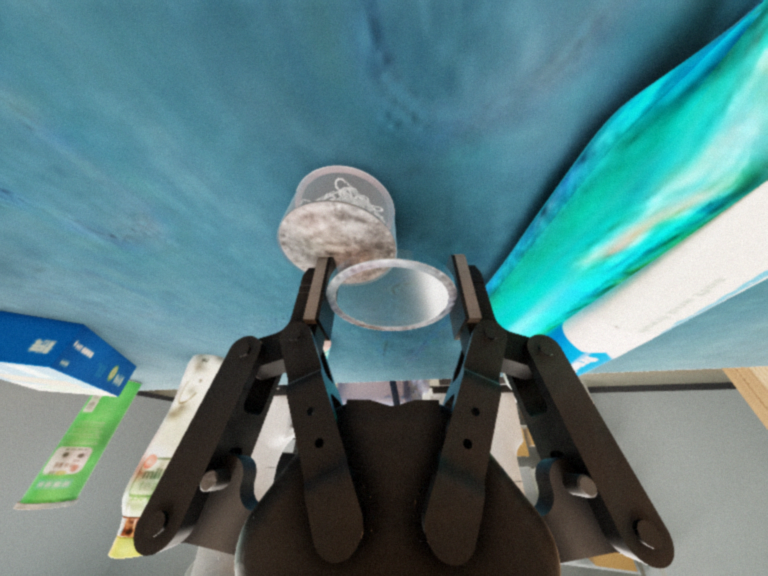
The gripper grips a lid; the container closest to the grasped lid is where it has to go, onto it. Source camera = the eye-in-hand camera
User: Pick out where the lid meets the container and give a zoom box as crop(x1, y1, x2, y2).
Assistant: crop(210, 90, 590, 470)
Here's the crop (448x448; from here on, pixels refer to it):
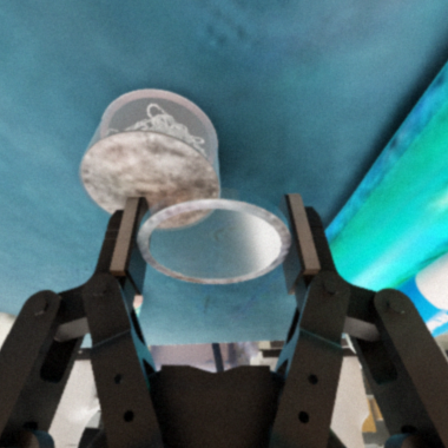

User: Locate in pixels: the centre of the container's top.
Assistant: (152, 189)

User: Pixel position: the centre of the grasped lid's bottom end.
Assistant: (213, 239)

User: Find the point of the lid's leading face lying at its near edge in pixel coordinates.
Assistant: (227, 188)

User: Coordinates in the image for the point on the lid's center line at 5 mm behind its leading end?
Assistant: (213, 249)

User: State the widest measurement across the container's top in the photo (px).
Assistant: 144 px

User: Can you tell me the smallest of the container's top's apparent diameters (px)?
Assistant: 96 px

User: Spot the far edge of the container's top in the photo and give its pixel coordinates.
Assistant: (153, 228)

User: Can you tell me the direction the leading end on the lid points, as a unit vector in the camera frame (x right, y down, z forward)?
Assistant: [0.02, -0.82, 0.58]

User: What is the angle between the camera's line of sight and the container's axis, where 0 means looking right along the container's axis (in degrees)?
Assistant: 48 deg

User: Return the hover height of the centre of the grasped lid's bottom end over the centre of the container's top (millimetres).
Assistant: 18 mm

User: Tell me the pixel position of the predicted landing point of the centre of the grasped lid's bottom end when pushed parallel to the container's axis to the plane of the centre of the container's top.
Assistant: (214, 205)

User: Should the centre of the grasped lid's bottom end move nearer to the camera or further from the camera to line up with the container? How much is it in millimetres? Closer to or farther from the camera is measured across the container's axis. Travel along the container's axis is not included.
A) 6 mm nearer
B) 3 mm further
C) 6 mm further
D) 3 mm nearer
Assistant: A

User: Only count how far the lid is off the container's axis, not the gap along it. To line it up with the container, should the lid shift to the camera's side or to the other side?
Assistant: the camera's side

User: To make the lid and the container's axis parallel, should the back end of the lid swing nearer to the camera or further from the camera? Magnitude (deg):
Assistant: Further, 1 deg

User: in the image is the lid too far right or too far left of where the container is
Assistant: too far right

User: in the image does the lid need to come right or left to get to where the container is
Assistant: left
